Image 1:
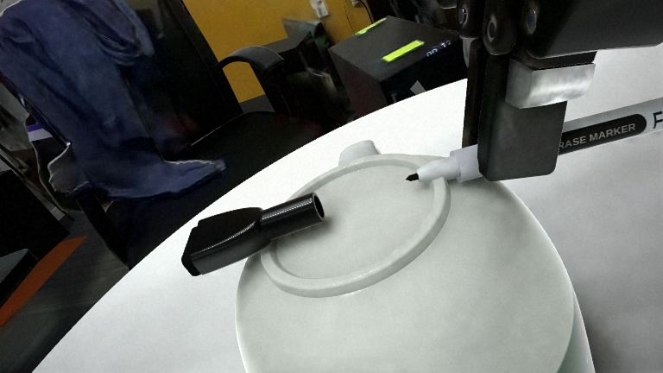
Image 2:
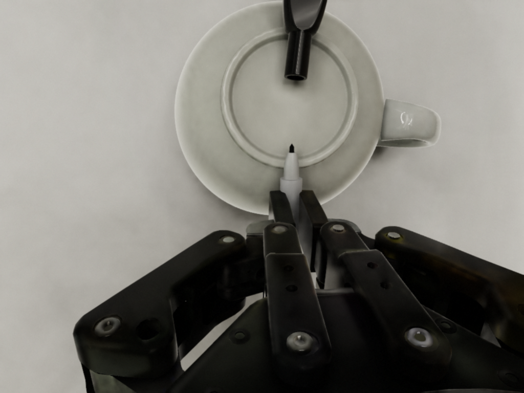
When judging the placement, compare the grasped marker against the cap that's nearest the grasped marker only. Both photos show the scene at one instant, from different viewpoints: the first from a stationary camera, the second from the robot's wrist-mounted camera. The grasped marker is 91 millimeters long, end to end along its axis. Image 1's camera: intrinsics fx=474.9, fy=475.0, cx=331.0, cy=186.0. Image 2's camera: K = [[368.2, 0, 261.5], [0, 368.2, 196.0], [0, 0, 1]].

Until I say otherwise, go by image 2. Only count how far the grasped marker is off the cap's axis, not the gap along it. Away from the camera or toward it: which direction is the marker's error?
Away from the camera.
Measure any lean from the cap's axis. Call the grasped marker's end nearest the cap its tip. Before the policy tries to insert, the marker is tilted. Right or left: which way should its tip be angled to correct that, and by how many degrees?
Right, 6 degrees
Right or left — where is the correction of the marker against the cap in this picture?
Left
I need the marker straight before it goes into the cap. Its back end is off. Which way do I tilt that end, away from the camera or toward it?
Toward the camera.
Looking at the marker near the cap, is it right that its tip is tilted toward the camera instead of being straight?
Yes
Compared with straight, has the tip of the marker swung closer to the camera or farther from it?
closer
